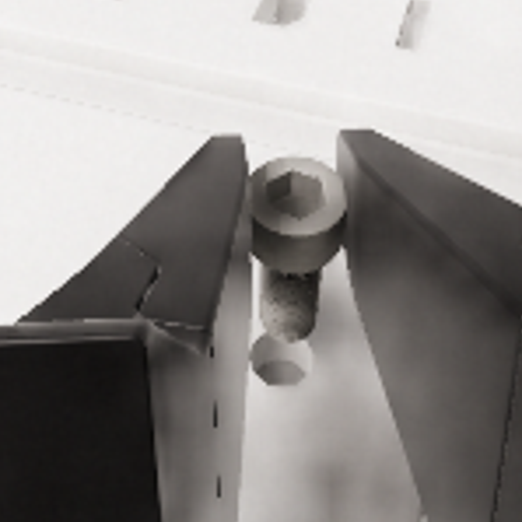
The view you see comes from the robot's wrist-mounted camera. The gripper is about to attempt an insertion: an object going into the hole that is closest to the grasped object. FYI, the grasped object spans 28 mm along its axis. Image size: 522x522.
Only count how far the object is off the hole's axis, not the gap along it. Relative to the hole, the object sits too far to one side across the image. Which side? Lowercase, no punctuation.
right
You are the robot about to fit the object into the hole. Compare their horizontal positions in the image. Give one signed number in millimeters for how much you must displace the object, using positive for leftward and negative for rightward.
+0.8 mm
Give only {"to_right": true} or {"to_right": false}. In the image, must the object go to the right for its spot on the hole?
{"to_right": false}
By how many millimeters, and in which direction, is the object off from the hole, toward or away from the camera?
4.1 mm away from the camera
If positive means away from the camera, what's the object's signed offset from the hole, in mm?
+4.1 mm
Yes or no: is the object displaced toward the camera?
No
